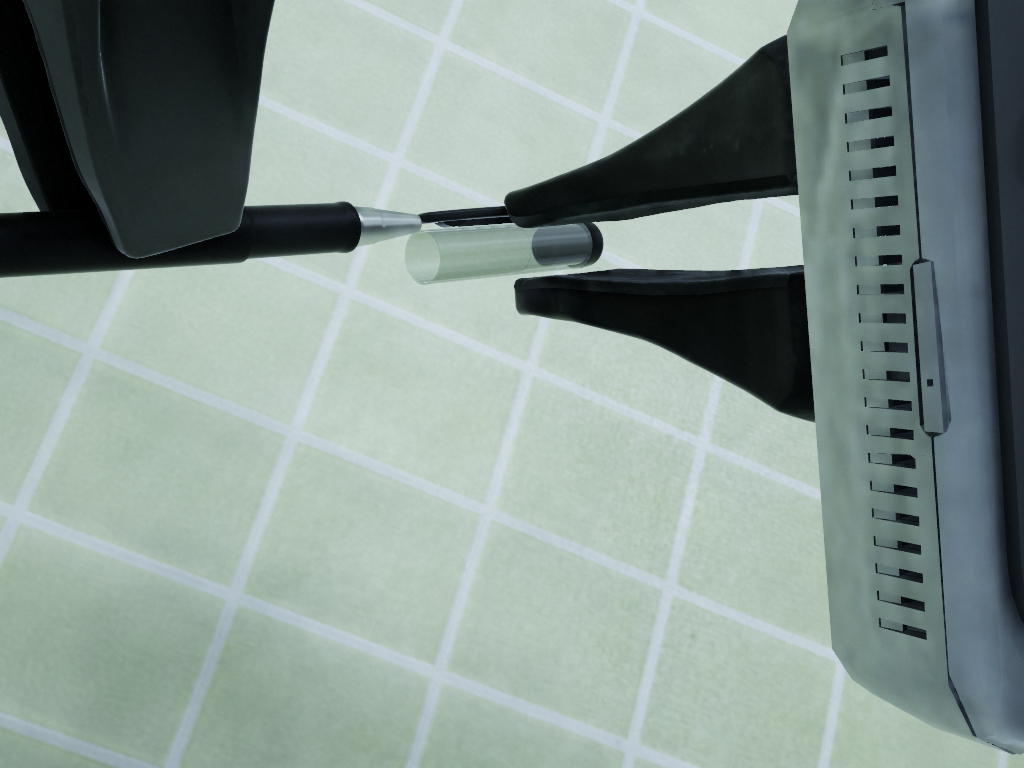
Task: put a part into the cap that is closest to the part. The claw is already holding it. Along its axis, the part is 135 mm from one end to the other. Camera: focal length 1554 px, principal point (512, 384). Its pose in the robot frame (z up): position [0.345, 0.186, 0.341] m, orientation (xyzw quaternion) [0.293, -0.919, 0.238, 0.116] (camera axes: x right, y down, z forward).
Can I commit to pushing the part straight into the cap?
Not yet. Shift the part 0.0059 m toward the bottom of the picture and 0.0053 m to the far side. Then slide it straight in.

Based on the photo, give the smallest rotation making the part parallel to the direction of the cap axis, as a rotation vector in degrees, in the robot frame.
[0, 0, 1]

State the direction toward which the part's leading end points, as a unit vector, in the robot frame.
[-0.56, -0.77, -0.30]

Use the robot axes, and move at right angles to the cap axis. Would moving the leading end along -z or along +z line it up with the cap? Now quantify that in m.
-z, 0.0071 m

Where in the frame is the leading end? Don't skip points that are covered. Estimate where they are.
(416, 223)

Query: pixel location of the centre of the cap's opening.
(422, 257)

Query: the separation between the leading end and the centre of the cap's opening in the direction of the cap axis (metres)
0.0053 m

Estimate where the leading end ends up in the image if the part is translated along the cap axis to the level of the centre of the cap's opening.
(439, 221)

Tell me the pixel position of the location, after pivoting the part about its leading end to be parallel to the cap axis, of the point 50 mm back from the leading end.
(164, 239)

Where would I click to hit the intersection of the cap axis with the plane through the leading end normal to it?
(399, 259)
